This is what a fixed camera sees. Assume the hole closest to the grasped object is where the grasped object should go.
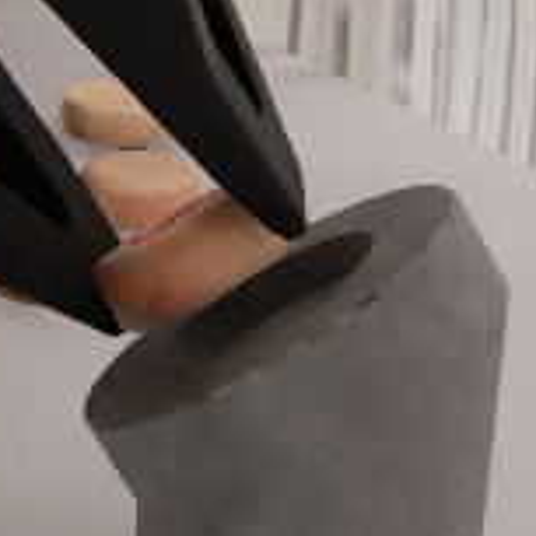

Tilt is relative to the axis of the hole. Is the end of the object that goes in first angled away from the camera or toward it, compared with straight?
toward
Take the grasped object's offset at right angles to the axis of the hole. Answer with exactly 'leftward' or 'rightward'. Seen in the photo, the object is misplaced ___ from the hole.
leftward
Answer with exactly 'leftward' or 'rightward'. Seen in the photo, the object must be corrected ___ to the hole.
rightward
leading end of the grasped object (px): (218, 285)
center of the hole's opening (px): (268, 297)
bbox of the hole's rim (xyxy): [162, 231, 374, 367]
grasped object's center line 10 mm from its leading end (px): (178, 218)
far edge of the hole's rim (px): (253, 275)
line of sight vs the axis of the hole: 76.5°
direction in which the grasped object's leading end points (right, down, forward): [0.50, 0.86, 0.12]
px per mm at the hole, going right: 7.9
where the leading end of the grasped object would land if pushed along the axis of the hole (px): (234, 311)
